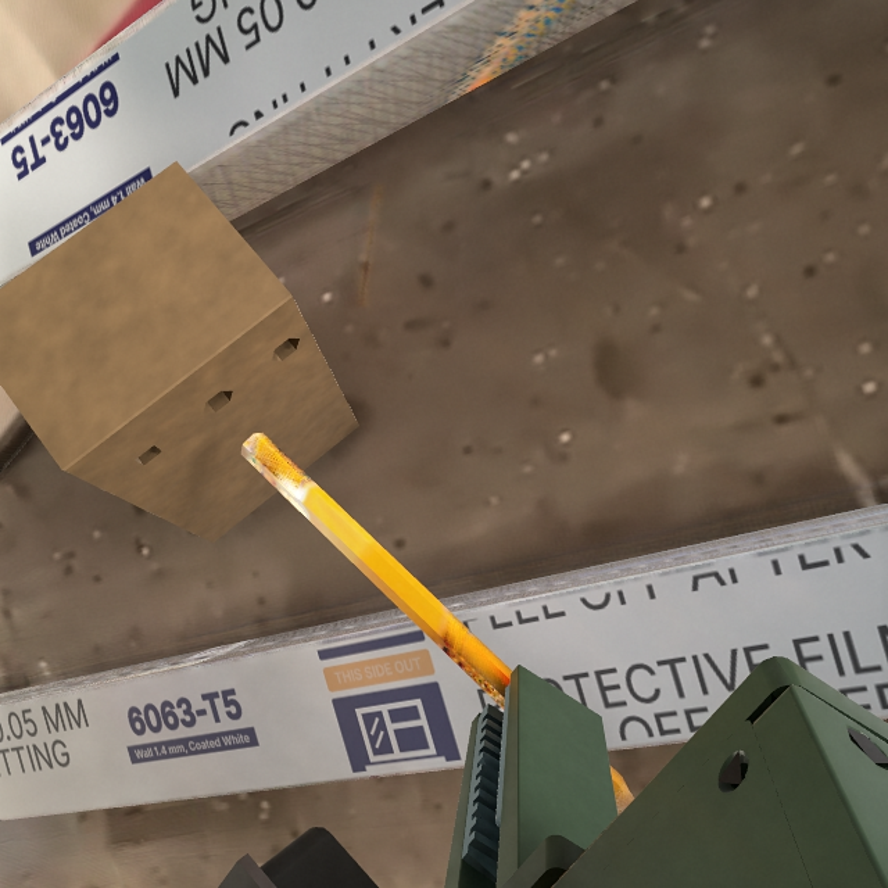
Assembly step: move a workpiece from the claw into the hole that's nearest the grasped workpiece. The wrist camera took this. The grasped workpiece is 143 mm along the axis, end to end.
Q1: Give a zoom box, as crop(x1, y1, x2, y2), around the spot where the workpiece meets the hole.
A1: crop(160, 350, 360, 550)
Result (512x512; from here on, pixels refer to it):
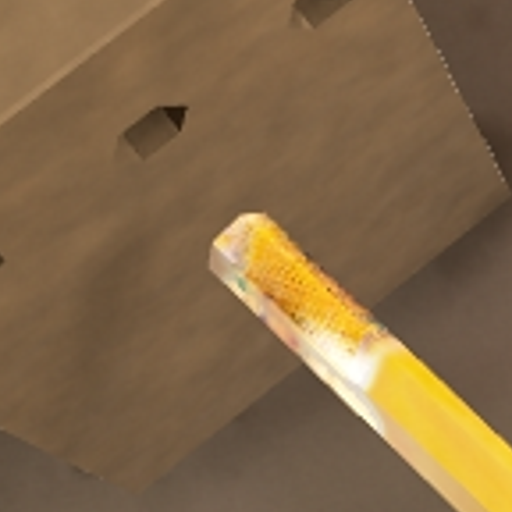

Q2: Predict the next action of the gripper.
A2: Tilt the workpiece's tail end 7 deg left and 3 deg away from the camera, pivoting on its leading end. Shift the workpiece 1.8 mm toward the camera. Then guide it straight in.

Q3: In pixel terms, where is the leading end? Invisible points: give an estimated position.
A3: (236, 239)

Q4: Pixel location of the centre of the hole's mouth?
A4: (150, 134)

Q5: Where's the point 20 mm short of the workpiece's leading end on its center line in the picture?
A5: (364, 363)

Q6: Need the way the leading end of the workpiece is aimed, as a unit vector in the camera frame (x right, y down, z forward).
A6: [-0.72, -0.64, 0.26]

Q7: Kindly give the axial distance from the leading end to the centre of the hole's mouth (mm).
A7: 14.8

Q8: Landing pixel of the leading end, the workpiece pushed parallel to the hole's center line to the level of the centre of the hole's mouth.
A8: (155, 138)

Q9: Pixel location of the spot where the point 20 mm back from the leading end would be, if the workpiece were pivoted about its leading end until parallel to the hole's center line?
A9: (349, 381)
